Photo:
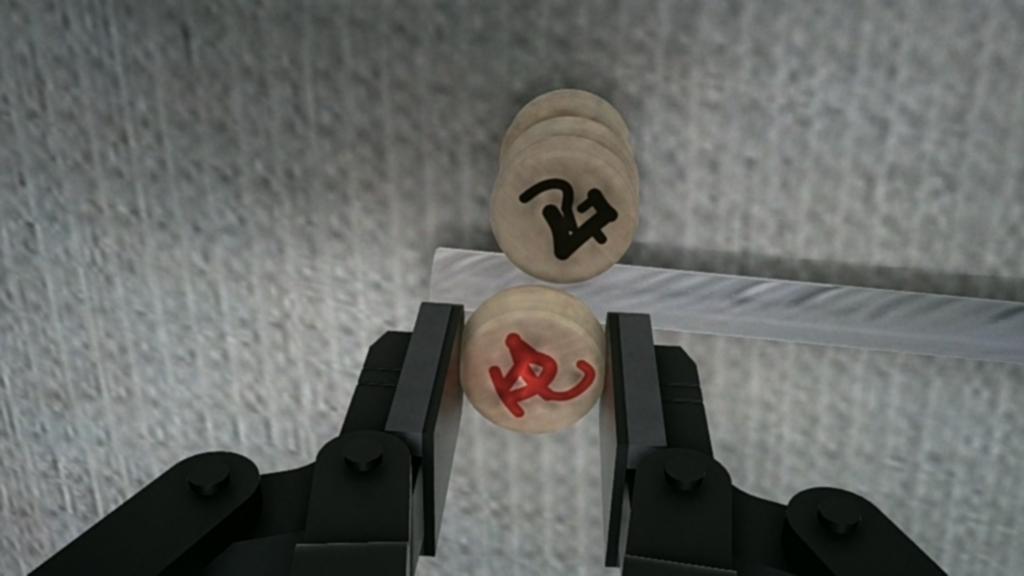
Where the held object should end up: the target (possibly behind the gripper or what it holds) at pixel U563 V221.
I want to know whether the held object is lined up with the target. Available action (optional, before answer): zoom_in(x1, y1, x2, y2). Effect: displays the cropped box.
zoom_in(290, 16, 850, 576)
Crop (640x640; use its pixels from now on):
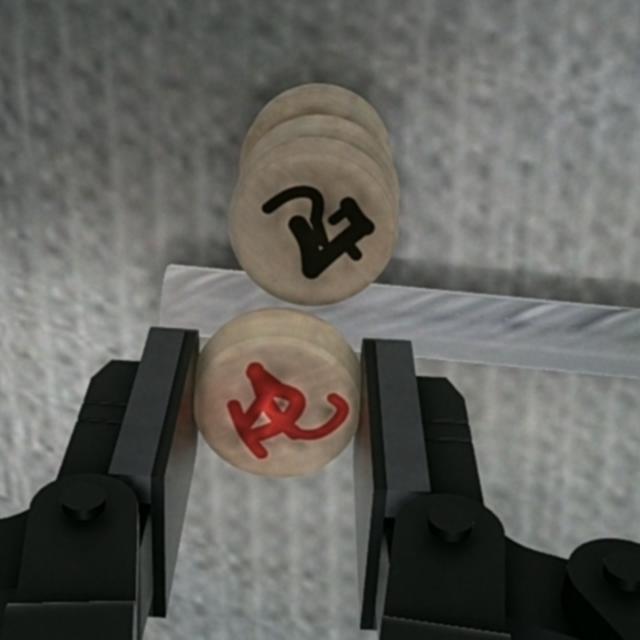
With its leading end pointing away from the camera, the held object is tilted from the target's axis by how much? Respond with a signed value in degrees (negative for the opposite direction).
-3.9
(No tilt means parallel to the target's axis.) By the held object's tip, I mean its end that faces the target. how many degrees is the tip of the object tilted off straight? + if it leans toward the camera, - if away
+3.9°
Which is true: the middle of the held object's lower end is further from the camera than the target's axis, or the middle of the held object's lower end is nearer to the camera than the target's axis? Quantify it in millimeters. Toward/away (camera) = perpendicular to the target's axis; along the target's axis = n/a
Further, 20.8 mm
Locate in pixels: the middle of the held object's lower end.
(279, 373)
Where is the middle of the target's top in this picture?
(312, 235)
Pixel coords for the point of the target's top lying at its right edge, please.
(394, 240)
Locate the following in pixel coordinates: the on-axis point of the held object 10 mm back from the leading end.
(276, 409)
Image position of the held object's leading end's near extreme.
(283, 302)
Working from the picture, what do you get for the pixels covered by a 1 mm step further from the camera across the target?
6.5
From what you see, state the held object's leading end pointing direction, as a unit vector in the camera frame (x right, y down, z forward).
[0.06, -0.47, 0.88]
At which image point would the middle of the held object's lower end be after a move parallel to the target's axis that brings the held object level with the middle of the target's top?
(280, 361)
